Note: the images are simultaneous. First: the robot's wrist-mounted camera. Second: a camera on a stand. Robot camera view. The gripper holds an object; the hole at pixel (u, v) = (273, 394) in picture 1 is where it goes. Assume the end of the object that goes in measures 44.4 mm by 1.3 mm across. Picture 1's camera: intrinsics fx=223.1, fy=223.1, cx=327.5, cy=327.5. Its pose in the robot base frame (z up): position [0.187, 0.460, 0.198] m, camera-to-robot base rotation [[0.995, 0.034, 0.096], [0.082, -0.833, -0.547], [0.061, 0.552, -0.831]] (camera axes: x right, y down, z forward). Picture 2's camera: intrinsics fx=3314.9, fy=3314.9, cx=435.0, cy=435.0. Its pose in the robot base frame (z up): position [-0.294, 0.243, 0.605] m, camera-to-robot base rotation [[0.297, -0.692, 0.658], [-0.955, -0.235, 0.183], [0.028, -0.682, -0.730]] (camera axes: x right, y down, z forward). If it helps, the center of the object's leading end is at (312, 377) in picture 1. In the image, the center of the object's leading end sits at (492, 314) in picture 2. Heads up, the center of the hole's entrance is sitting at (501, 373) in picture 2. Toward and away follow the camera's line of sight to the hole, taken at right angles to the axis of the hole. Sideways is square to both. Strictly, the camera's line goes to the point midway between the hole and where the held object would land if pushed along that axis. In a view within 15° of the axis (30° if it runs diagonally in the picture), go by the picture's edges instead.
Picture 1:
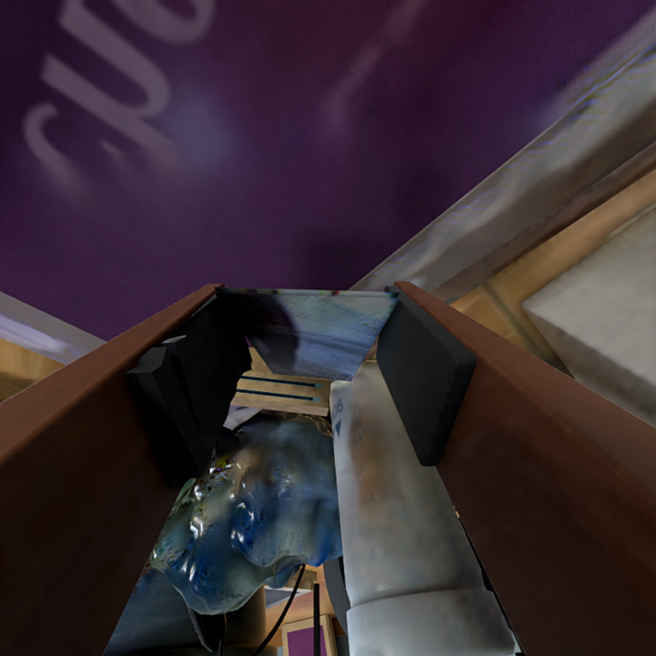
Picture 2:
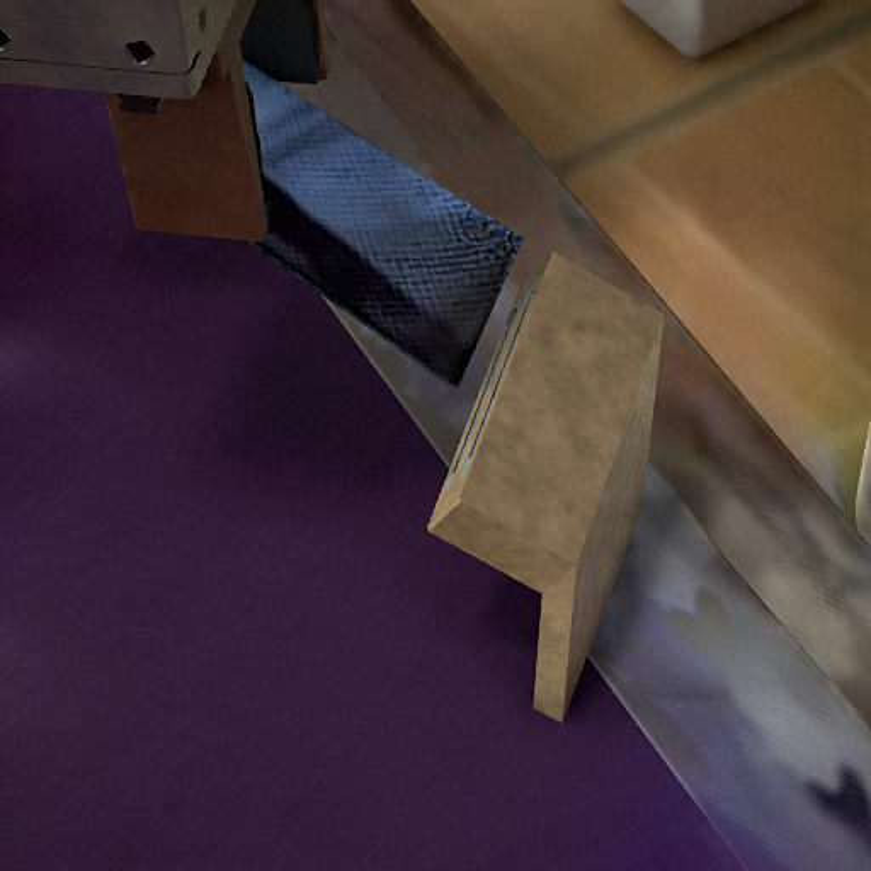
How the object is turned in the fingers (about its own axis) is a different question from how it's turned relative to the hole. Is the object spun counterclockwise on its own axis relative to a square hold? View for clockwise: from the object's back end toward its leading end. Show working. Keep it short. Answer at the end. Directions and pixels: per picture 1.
Across its leading end, its midline runs from (273, 373) to (351, 380)
Square in the fingers, that would run from (273, 378) to (350, 375)
So it's rolled about 7° clockwise
=> No

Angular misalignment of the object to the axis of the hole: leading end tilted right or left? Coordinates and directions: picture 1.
Right

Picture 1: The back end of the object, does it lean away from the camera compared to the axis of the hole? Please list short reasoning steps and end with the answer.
Leading end at (312, 377)
50 mm back along its center line: (310, 348)
If it were straight, that would be at (310, 336)
The difference has a component of 11.3 px toward the camera
At about 2.46 px/mm, that's 11.3 / 2.46 = 4.6 mm
Its back end leans asin(4.6 / 50) = 5° that way, so its leading end points away from the camera
=> No

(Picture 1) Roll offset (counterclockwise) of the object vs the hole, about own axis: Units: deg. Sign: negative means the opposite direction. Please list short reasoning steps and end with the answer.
Across its leading end, its midline runs from (273, 373) to (351, 380)
Matched to the hole, that would run from (273, 372) to (351, 381)
So it's rolled about 2° counterclockwise
=> 2

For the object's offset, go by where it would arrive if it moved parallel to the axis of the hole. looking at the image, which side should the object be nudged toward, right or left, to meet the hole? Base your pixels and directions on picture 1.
left

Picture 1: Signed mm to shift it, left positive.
23.5 mm

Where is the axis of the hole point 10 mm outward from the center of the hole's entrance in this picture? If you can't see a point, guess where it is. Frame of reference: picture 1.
(269, 389)

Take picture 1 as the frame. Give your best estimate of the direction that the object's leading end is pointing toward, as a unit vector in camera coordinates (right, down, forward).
[-0.05, 0.41, 0.91]

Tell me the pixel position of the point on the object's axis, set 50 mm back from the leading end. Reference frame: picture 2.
(300, 185)

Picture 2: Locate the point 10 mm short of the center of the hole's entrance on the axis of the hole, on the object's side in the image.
(460, 350)

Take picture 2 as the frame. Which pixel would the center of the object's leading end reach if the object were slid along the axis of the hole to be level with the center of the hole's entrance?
(506, 322)

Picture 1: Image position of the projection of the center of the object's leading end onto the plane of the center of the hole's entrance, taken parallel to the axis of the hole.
(312, 378)

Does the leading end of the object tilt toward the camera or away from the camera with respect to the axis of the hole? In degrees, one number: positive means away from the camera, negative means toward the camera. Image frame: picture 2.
4
